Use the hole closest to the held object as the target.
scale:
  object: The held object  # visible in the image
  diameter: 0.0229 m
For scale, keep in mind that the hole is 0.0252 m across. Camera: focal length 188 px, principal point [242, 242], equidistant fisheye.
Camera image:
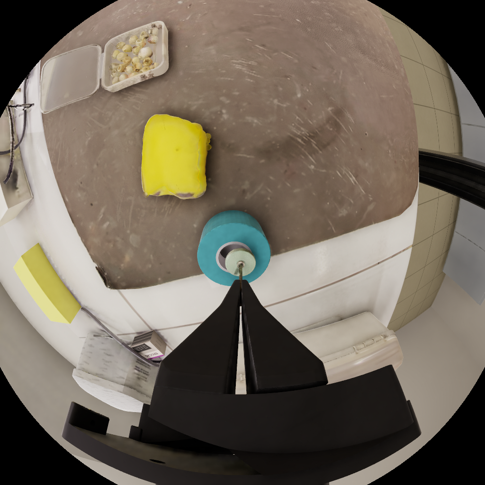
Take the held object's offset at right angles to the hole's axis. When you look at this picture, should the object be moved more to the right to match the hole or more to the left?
left
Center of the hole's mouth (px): [234, 258]
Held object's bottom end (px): [240, 260]
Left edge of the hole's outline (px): [218, 260]
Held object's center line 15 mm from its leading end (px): [241, 271]
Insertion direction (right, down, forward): [-0.09, -0.45, 0.89]
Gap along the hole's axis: 5 mm
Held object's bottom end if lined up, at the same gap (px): [234, 261]
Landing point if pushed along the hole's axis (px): [239, 257]
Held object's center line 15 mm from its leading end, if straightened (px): [241, 272]
